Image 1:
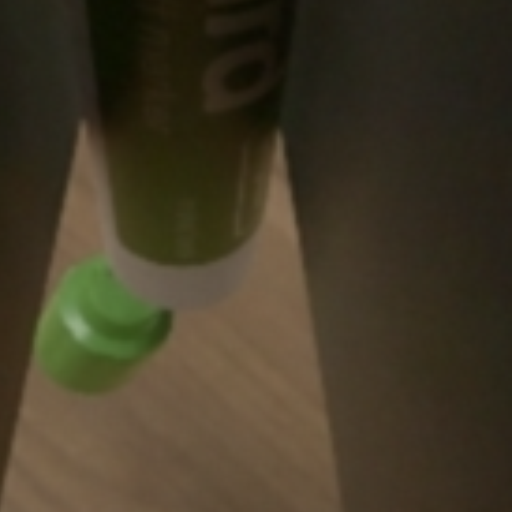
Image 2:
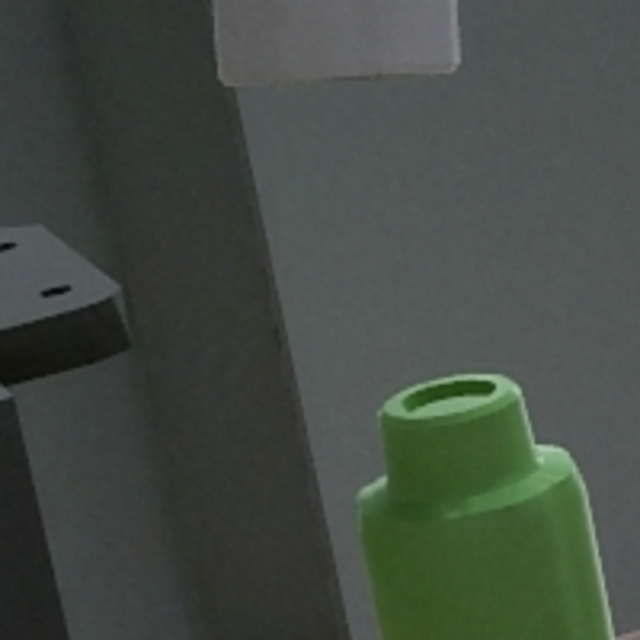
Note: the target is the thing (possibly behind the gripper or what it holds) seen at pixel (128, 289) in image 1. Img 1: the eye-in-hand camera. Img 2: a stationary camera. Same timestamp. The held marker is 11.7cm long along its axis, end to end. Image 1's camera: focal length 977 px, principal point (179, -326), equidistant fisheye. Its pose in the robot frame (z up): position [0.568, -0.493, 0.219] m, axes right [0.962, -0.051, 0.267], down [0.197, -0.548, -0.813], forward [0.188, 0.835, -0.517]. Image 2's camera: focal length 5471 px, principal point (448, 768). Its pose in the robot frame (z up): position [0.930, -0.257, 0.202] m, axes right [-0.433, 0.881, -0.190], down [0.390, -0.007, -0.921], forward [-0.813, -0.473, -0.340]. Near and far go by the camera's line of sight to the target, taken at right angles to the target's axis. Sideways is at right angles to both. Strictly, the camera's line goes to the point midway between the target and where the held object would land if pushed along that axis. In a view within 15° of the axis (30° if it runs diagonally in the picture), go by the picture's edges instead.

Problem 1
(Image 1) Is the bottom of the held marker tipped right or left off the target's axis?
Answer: Right
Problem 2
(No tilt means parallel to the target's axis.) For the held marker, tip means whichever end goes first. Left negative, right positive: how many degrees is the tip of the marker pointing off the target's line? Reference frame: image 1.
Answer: 13°
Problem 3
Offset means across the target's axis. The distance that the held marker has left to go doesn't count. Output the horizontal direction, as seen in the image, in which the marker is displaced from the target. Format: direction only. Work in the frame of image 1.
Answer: right
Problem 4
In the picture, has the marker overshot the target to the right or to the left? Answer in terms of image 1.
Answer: It has overshot to the right.
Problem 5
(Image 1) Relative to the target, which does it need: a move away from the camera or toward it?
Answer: away
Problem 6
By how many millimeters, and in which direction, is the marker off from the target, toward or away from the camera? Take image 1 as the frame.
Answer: 2.5 mm toward the camera
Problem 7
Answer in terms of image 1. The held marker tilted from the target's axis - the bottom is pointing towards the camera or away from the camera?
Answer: Away
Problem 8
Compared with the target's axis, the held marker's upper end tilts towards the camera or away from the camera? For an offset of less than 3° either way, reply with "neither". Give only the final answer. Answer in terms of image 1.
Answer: Towards
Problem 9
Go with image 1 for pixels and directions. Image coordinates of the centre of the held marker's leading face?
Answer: (182, 244)
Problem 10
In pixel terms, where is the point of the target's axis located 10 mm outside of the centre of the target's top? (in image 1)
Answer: (147, 263)
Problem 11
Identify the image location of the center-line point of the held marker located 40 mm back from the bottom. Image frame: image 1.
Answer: (181, 50)
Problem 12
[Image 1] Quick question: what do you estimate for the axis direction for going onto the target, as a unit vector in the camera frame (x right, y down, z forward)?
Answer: [-0.27, 0.81, 0.52]
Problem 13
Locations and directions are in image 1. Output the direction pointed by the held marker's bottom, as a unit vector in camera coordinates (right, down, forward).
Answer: [0.00, 0.84, 0.54]
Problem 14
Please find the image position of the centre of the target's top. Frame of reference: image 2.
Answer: (447, 395)
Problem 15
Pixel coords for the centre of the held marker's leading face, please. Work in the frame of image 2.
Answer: (339, 79)
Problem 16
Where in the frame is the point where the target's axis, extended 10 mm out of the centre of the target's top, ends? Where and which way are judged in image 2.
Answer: (421, 264)
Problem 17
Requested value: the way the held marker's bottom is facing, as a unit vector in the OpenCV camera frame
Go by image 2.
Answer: [0.06, 0.99, 0.11]
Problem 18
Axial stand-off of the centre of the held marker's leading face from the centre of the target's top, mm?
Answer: 24.1 mm
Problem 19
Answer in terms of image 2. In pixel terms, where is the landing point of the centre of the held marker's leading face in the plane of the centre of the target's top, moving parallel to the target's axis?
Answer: (405, 399)
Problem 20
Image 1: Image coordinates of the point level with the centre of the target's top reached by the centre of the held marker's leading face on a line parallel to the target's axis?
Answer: (132, 311)
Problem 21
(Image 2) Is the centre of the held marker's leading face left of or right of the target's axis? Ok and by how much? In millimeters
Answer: Left, 3.1 mm
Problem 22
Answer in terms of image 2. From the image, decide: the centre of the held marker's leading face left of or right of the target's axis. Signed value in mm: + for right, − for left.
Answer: -3.1
